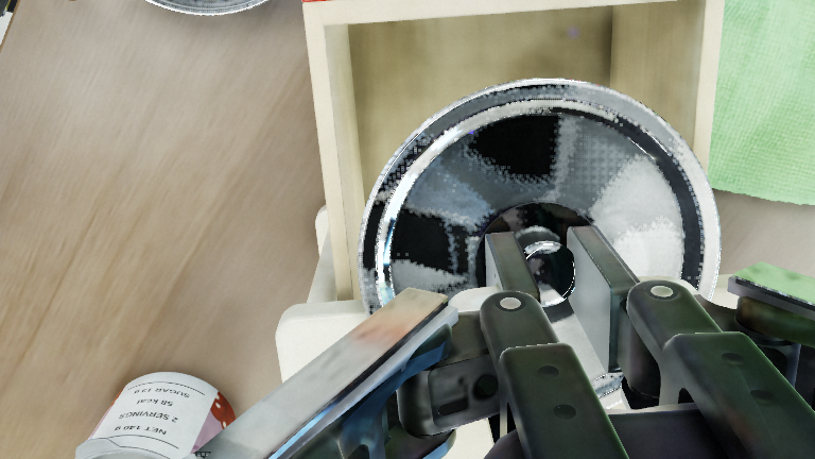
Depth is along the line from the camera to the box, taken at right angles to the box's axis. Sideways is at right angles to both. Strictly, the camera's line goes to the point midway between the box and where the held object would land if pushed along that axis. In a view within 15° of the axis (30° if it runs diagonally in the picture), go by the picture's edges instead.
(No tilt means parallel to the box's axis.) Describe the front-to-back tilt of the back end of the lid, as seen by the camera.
Leaning toward the camera
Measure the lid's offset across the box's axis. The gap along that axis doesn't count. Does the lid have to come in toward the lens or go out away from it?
in
